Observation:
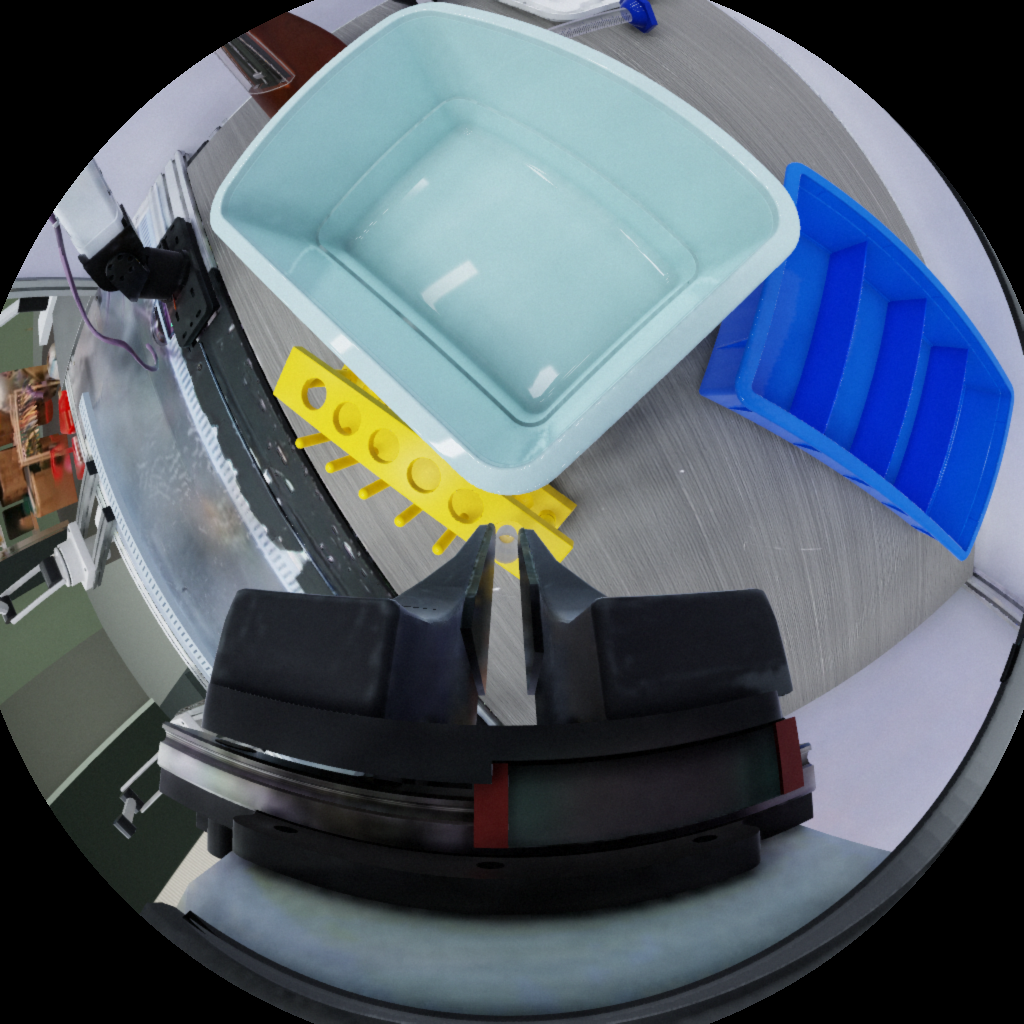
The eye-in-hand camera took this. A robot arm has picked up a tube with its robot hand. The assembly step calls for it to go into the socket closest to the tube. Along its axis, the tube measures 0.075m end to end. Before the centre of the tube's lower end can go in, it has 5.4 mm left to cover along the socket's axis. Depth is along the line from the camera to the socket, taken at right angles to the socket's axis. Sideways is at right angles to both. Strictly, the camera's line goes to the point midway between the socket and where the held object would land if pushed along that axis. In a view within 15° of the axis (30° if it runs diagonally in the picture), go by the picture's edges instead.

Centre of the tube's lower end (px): [507, 534]
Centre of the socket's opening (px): [508, 537]
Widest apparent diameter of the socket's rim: 36 px
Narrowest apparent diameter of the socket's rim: 33 px
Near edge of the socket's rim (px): [515, 522]
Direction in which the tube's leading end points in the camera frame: [-0.01, -0.02, 1.00]
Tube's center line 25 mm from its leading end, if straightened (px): [499, 551]
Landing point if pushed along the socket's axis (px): [508, 530]
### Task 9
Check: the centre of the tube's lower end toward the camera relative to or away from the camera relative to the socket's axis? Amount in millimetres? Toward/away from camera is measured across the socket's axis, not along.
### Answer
Toward, 4 mm
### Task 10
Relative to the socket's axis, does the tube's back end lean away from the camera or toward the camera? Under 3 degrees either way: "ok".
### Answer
Toward
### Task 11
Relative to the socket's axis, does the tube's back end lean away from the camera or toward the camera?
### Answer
Toward
